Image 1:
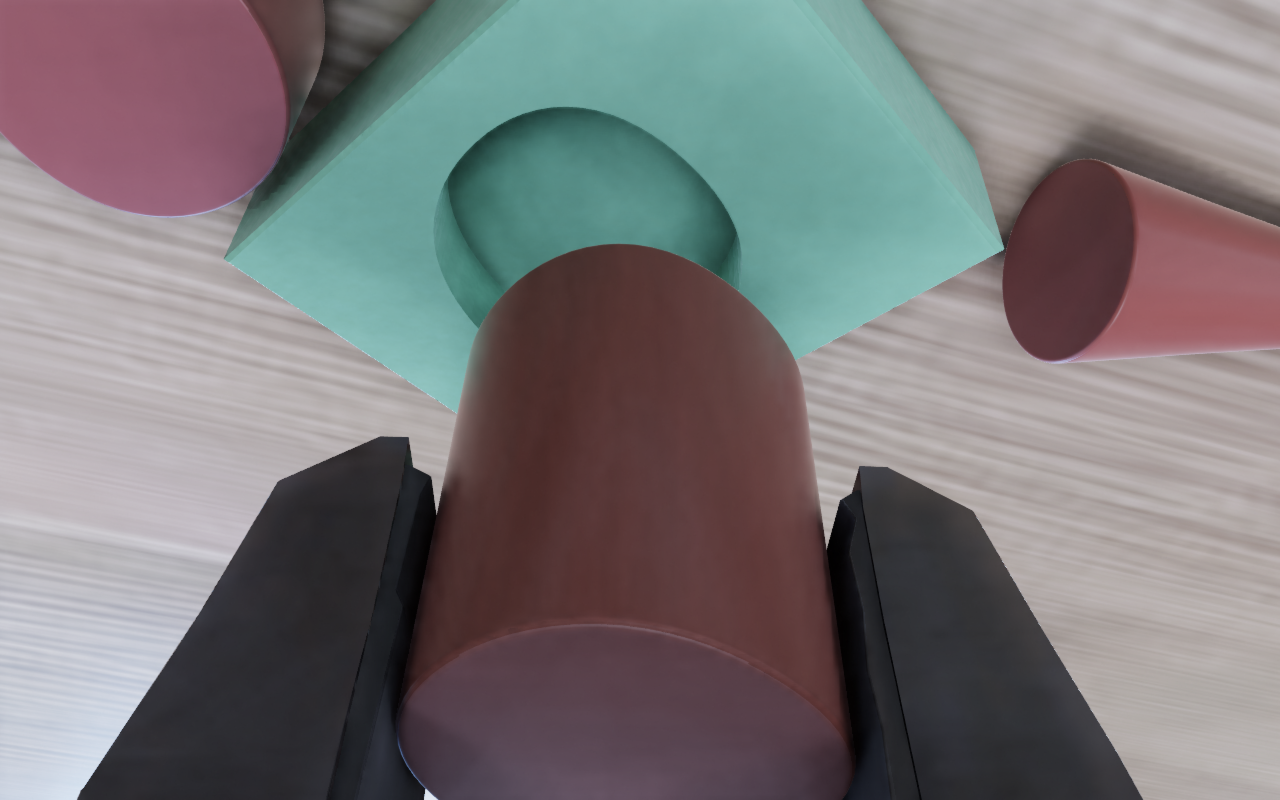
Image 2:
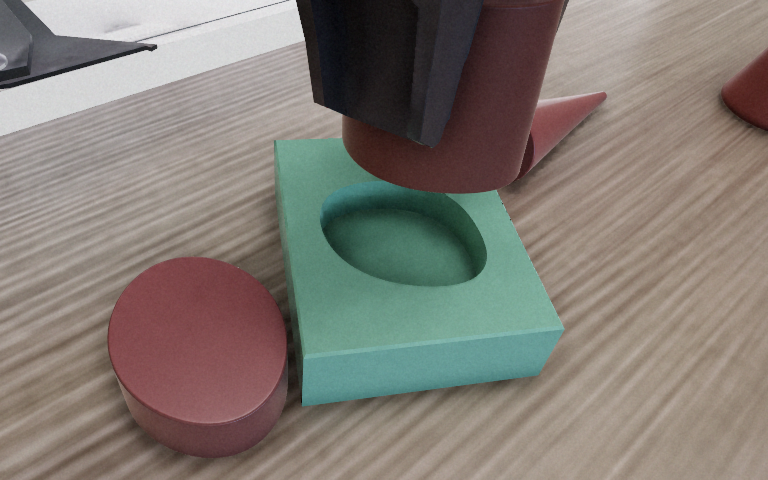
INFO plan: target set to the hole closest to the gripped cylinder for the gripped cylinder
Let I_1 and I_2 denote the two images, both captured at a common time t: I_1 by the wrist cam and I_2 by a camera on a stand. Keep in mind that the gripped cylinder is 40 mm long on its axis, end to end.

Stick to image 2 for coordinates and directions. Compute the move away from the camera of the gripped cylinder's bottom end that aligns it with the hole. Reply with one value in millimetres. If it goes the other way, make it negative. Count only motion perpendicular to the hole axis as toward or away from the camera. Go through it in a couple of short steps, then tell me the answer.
Image 2: leading end at [427, 149], hole at [402, 229]
Image 1: leading end at [631, 398], hole at [583, 264]
Let g be the gap along the axis, d the offset away from image 2's camera, and s the offset to the right in image 2
s ≈ 2.2 mm
In image 2 it looks 18.9 mm out along the axis: 0.71 g + 0.7 d - 0.01 s = 18.9
In image 1 it looks 13.0 mm out along the axis: 0.66 g - 0.34 d + 0.67 s = 13.0
Solving: g = 20.6 mm, d = 6.1 mm
So: -6.1
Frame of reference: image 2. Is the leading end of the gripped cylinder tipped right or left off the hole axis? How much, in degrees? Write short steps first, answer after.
Leading end at [427, 149]
10 mm back along its center line: [433, 111]
If it were straight, that would be at [435, 112]
The difference has a component of 2.6 px left
At about 4.7 px/mm, that's 2.6 / 4.7 = 0.6 mm
Its tail end leans asin(0.6 / 10) = 3° that way, so its leading end points right
So: 3° right
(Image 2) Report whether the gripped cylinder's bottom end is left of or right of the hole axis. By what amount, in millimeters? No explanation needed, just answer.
2.2 mm right
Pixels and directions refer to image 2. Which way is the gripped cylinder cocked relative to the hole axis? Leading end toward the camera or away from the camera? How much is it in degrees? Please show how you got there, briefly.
If it were straight, the gripped cylinder would be seen about 53° from end-on
It's seen about 54° from end-on
Its tail end leans 54 - 53 = 1° away from the camera, so its leading end points toward the camera
So: 1° toward
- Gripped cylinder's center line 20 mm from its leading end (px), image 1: [622, 558]
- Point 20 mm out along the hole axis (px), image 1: [570, 393]
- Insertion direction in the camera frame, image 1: [0.03, -0.75, 0.66]
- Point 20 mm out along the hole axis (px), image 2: [414, 166]
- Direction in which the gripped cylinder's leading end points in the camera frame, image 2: [-0.06, 0.71, 0.70]
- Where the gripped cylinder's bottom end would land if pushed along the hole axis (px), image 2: [414, 215]
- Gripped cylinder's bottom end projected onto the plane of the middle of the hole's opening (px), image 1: [639, 265]
